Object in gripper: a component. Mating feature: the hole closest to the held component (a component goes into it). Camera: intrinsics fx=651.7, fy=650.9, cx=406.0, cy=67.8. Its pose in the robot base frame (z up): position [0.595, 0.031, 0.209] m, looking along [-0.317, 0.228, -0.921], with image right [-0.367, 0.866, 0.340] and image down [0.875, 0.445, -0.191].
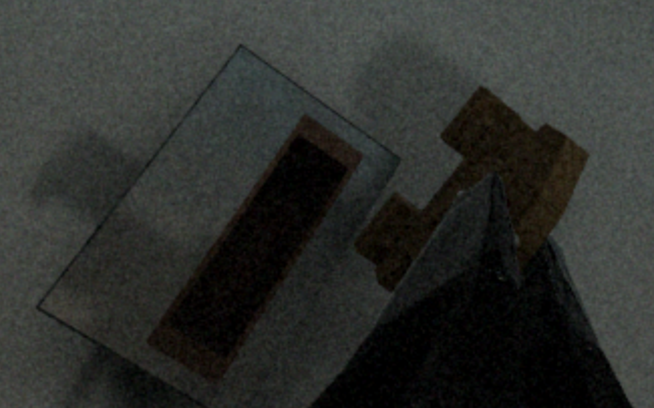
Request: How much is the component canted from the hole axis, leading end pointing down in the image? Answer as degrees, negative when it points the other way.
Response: -22
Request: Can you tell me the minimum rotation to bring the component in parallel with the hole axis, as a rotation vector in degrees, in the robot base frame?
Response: [3, -23, 0]
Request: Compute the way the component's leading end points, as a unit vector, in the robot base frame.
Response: [-0.39, -0.06, -0.92]
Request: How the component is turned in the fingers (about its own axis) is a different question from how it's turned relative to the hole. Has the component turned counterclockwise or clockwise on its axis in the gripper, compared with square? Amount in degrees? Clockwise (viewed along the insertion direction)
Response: Clockwise, 1 degree
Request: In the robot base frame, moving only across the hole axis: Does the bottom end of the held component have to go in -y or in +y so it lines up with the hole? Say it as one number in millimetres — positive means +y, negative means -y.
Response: -26.9
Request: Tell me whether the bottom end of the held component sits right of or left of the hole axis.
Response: Right
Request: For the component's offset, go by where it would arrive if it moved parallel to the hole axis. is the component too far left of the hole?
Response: no
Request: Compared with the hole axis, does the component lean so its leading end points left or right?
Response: Right
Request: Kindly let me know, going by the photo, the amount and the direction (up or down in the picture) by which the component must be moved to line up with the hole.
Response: Down, 14.6 mm
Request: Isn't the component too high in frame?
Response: Yes
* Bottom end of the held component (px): (434, 176)
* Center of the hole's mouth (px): (263, 241)
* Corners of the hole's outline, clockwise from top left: (298, 133), (348, 168), (225, 359), (166, 323)
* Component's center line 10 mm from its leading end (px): (446, 192)
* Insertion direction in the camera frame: [-0.34, 0.19, 0.92]
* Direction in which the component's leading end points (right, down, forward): [-0.22, -0.19, 0.96]
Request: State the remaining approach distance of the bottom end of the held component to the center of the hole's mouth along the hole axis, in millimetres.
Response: Unclear from nearly end-on: roughly 9 to 26 mm. A side view would settle it.
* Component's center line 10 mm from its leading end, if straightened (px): (452, 174)
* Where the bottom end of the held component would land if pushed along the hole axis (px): (407, 179)
